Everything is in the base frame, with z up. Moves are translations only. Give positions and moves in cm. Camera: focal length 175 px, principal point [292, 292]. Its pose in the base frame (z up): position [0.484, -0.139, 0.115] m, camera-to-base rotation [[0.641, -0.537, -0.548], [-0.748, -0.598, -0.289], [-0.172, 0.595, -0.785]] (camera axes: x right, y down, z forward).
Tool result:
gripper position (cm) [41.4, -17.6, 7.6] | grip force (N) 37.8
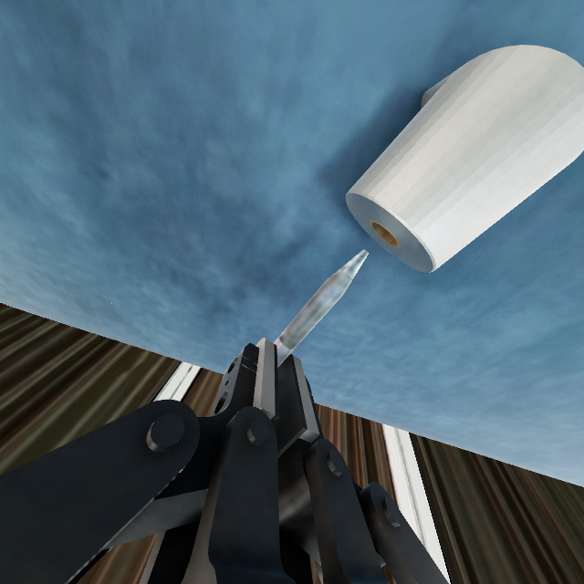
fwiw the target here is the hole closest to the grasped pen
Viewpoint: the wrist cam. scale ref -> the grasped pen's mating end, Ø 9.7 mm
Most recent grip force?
37.8 N
